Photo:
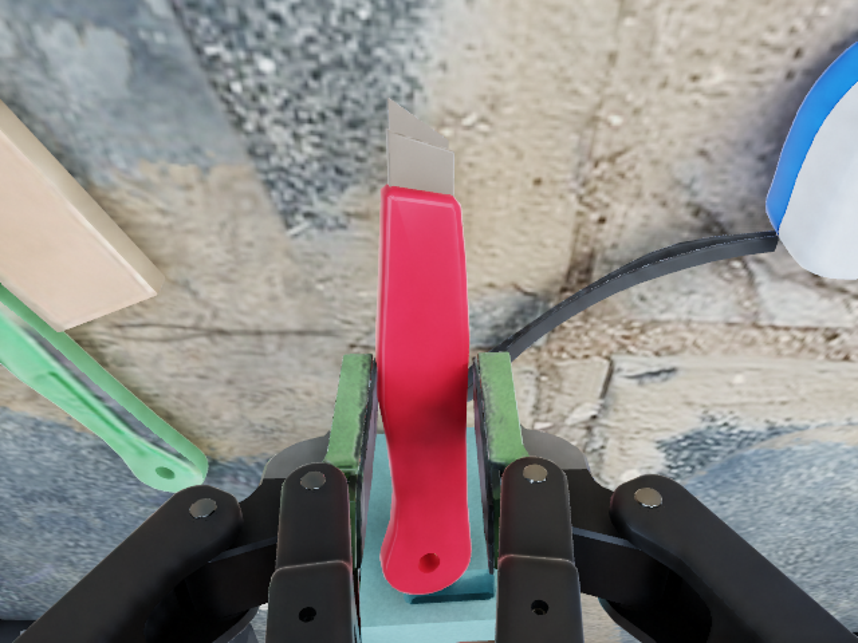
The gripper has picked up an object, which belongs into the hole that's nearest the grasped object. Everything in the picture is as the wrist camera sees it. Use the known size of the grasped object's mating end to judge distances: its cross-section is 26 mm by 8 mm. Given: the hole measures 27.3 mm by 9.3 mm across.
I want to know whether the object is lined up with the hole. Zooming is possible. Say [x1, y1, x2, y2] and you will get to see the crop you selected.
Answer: [240, 223, 660, 643]
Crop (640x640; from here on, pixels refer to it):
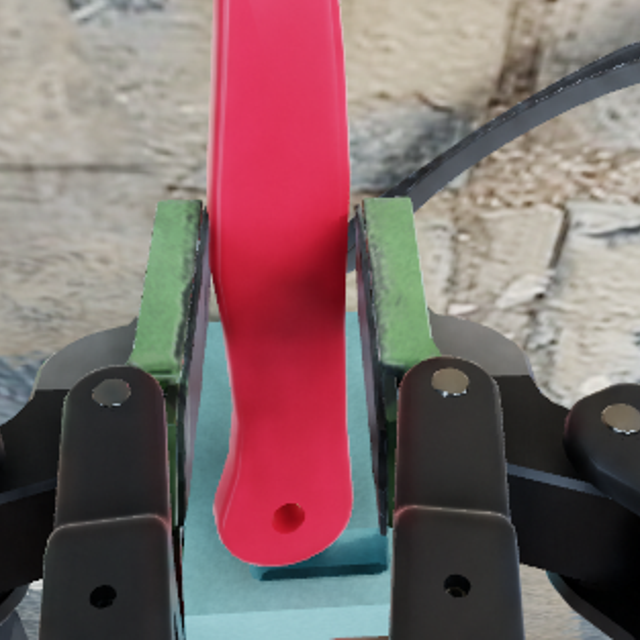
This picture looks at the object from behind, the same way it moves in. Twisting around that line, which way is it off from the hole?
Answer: Counterclockwise.
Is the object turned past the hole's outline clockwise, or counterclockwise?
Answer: counterclockwise
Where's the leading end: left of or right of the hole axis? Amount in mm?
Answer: left, 6.5 mm
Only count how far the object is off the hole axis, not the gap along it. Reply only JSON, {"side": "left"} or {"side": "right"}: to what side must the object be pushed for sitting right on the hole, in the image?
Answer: {"side": "right"}
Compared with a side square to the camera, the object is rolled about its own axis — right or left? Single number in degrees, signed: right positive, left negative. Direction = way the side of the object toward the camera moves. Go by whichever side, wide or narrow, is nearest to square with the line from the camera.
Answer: +12
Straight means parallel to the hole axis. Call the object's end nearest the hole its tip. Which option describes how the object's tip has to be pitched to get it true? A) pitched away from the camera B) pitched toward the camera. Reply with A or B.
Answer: A
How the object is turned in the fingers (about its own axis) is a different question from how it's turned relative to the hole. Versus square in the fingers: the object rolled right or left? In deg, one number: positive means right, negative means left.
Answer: +13
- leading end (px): (284, 552)
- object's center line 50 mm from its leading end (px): (278, 352)
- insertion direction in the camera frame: [0.10, 0.72, 0.68]
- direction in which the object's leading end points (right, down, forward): [0.02, 0.87, 0.49]
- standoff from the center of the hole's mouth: 2.9 mm
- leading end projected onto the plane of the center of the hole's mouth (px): (285, 559)
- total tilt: 15 degrees
